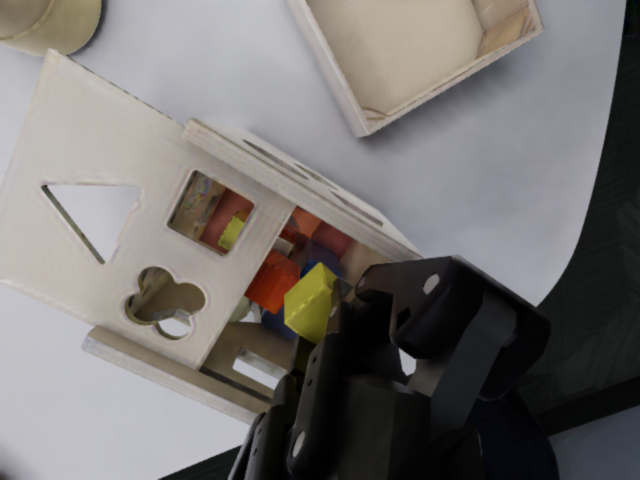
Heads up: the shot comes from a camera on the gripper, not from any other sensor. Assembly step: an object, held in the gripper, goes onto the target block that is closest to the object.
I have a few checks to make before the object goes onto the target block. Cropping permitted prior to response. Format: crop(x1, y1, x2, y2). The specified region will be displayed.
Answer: crop(250, 210, 410, 370)
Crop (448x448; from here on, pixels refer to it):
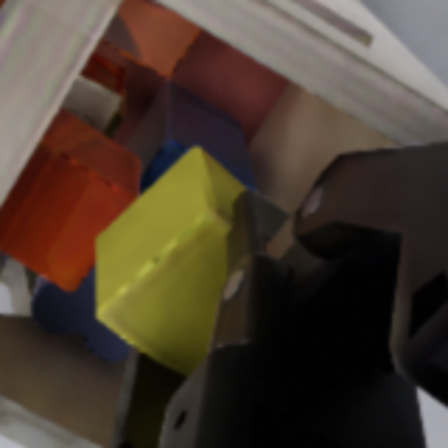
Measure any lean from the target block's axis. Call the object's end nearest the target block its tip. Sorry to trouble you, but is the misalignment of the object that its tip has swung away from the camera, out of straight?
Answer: No
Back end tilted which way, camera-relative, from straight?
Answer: Away from the camera.
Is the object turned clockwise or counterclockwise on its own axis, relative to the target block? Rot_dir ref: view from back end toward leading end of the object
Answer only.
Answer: Clockwise
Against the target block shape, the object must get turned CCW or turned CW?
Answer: CCW
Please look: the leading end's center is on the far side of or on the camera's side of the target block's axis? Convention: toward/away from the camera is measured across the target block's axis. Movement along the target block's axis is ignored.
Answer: Camera's side
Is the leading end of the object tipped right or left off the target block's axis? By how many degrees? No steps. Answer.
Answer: Left, 4 degrees
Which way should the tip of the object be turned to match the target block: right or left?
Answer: Right
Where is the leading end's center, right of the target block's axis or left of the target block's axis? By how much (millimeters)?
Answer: Right, 2 mm
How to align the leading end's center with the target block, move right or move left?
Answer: Left
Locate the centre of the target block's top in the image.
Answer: (185, 209)
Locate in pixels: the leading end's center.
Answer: (194, 234)
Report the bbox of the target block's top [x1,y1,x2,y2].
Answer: [109, 138, 261, 278]
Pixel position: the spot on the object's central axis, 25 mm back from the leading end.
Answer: (209, 302)
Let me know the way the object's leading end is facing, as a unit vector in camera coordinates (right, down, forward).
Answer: [-0.11, -0.34, 0.93]
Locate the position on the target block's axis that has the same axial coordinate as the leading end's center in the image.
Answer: (189, 305)
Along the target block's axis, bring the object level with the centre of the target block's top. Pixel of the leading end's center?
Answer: (189, 151)
